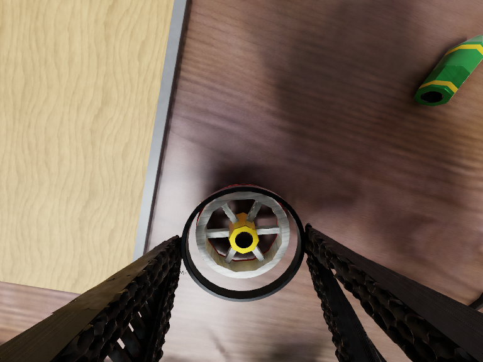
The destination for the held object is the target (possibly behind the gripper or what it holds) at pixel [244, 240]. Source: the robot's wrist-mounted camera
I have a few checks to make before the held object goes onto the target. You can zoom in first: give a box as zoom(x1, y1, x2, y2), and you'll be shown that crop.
zoom(140, 160, 300, 320)
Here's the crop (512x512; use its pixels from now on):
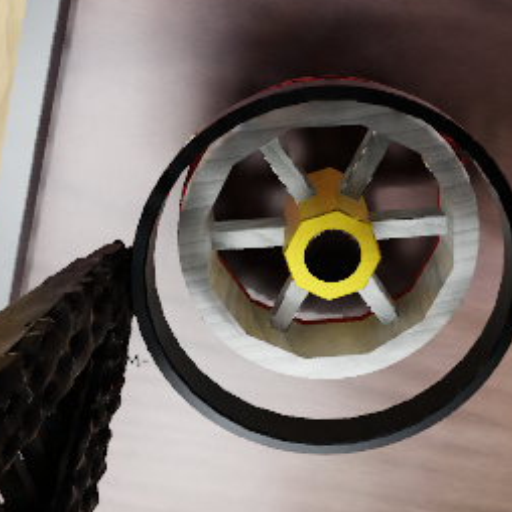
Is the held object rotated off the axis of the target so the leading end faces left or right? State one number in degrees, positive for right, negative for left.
1
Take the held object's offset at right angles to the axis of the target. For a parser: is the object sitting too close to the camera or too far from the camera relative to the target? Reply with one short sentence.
It is too close to the camera.
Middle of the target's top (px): (333, 256)
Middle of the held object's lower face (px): (331, 264)
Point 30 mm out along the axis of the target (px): (347, 365)
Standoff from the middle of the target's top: 6.9 mm
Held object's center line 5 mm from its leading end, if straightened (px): (333, 279)
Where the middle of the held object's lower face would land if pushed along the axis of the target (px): (329, 245)
